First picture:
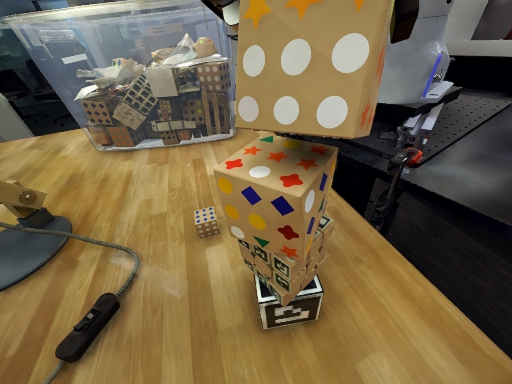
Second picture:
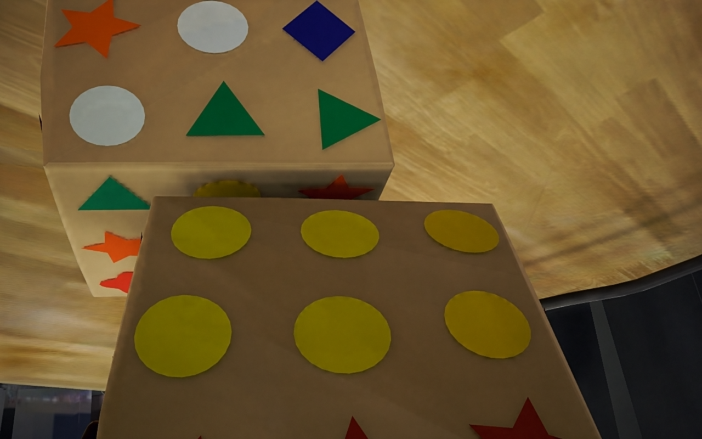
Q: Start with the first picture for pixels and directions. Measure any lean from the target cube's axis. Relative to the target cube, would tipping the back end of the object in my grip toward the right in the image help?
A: No

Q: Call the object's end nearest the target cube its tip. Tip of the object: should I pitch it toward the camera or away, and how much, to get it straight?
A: Away, 20°

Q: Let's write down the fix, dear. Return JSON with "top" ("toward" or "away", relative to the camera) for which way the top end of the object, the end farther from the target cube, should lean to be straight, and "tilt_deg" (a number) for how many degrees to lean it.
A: {"top": "toward", "tilt_deg": 20}

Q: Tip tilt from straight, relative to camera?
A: 20° toward the camera.

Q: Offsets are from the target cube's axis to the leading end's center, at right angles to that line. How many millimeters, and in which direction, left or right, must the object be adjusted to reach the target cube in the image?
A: 16.6 mm, left

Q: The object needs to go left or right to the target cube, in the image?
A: Left

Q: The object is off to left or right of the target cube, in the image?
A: Right

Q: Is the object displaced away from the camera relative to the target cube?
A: No
